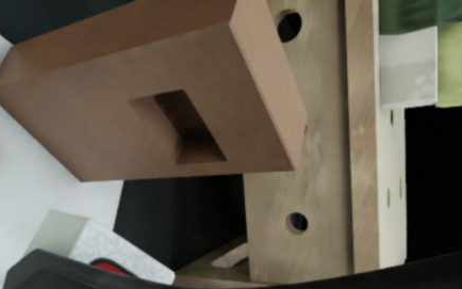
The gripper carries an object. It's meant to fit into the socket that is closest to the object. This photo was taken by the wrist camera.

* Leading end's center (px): [114, 240]
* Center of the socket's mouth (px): [179, 131]
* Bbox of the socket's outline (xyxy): [126, 88, 227, 164]
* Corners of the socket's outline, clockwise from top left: [126, 100], [183, 88], [227, 161], [175, 164]
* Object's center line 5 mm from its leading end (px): [106, 256]
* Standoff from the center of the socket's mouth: 51.8 mm
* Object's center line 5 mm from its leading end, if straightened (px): [108, 256]
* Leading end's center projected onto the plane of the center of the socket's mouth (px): [165, 105]
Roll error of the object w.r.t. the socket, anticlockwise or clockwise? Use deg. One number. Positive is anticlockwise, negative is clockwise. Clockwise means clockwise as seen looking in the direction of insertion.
+9
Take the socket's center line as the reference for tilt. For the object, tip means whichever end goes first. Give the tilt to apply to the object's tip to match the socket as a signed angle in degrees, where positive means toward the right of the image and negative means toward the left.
-7°
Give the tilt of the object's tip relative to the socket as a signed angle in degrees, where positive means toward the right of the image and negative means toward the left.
+7°
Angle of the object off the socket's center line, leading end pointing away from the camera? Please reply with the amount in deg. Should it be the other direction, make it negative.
-12
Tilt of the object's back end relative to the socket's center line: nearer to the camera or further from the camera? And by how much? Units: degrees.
12° further
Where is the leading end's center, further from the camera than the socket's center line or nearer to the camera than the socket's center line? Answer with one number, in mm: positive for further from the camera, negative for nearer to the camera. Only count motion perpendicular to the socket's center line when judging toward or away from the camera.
-11.4
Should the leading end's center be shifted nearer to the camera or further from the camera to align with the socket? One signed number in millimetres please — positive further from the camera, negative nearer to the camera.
+11.4
